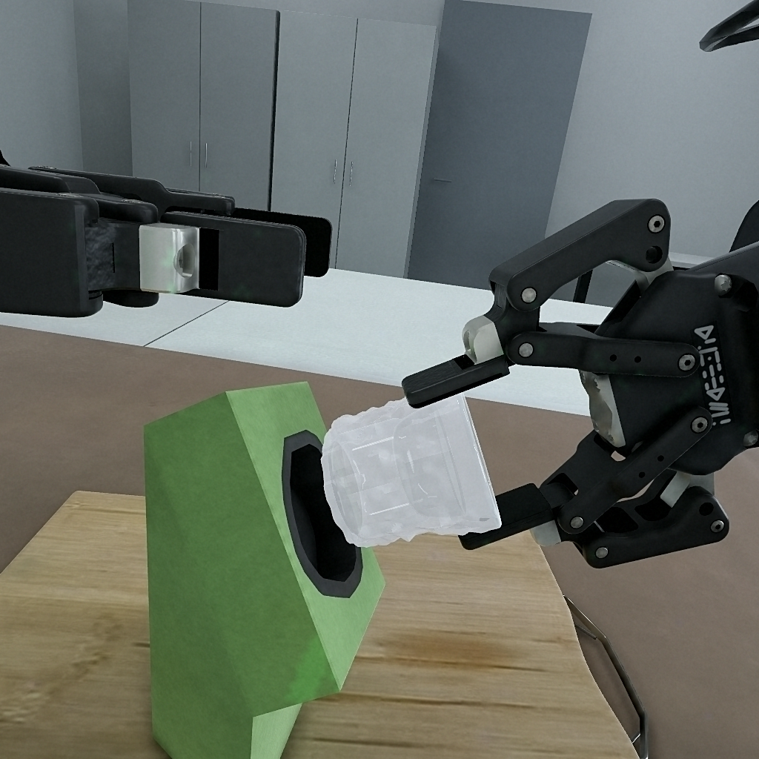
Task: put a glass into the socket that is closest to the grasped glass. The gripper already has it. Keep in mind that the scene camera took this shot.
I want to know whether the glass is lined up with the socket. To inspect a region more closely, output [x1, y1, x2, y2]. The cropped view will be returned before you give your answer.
[200, 290, 530, 620]
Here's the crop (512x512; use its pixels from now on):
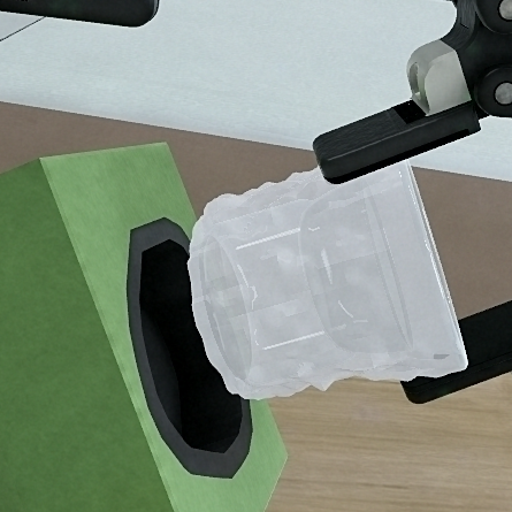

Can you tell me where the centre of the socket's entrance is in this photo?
(191, 344)

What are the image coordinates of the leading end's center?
(220, 301)

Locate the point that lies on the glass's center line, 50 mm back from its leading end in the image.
(408, 249)

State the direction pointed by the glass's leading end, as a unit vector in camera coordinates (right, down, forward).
[-0.95, 0.29, 0.16]

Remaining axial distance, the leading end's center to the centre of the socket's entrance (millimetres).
10 mm

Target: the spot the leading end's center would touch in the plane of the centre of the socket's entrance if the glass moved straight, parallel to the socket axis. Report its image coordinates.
(187, 313)

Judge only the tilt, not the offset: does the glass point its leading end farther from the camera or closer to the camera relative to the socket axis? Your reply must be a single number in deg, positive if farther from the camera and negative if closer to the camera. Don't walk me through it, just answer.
-2

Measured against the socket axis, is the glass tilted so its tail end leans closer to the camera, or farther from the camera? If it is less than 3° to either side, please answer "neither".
neither

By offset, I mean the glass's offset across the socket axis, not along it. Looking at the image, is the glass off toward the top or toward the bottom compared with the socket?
It's off toward the top of the image.

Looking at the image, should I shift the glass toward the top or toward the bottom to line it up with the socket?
Shift it toward the bottom of the image.

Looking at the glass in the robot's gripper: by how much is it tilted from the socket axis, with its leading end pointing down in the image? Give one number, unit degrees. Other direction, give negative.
-5

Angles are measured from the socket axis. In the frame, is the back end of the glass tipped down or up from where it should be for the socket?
down

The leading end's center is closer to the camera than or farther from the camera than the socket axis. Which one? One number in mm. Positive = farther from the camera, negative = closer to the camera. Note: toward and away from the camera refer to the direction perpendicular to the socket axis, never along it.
4

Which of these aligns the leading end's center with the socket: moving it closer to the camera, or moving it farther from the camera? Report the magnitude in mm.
closer, 4 mm

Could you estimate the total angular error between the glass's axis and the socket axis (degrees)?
5°
